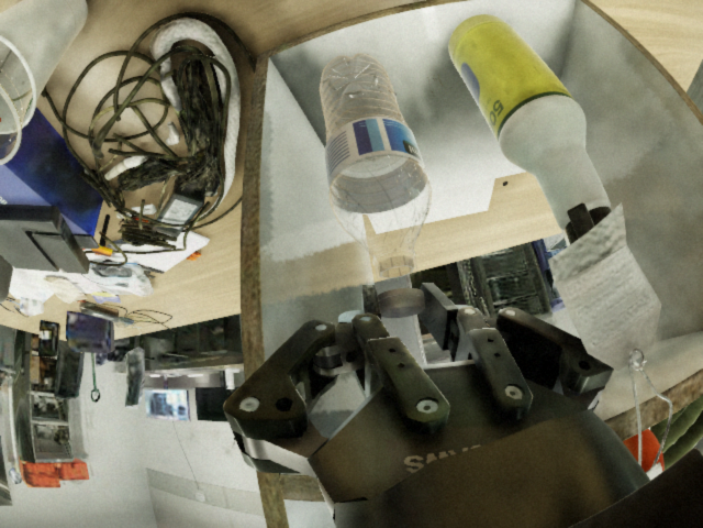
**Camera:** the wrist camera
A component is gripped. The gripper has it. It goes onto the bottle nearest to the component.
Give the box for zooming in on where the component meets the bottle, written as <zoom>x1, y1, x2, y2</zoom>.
<zoom>340, 230, 450, 340</zoom>
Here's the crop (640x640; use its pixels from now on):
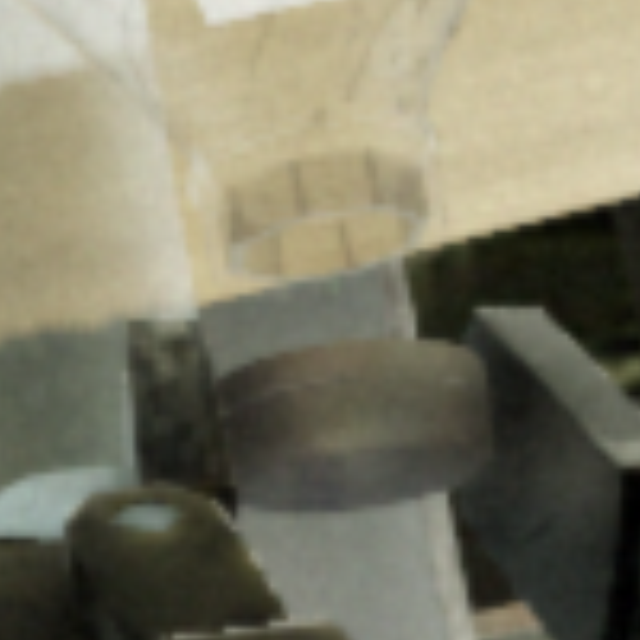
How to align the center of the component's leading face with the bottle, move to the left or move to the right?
right
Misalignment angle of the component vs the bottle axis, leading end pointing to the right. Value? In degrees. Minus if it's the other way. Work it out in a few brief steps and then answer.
Leading end at [343, 383]
10 mm back along its center line: [355, 487]
If it were straight, that would be at [362, 487]
The difference has a component of 7.0 px to the left
At about 10.92 px/mm, that's 7.0 / 10.92 = 0.6 mm
Its tail end leans asin(0.6 / 10) = 3° that way, so its leading end points to the right
So: 3
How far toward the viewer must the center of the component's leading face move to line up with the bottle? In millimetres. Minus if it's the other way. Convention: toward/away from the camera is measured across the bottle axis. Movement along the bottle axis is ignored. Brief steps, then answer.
Leading end at [343, 383], bottle at [328, 246]
Gap along the axis ≈ 15.5 mm
Pushed straight on, it lands at [313, 229]
Its miss has a component of 19.7 px toward the viewer
Scale that way ≈ 3.36 px/mm
Offset = 19.7 / 3.36 = 5.9 mm
So: -5.9
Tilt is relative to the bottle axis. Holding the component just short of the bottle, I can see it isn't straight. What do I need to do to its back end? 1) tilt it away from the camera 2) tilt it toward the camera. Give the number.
1
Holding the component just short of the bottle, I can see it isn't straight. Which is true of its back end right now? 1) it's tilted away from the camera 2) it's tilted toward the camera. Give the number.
2
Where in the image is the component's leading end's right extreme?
[484, 364]
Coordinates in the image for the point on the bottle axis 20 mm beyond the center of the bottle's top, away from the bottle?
[366, 441]
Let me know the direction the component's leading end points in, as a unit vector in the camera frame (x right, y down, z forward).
[-0.07, -0.92, 0.40]
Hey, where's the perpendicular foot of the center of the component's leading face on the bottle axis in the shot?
[357, 396]
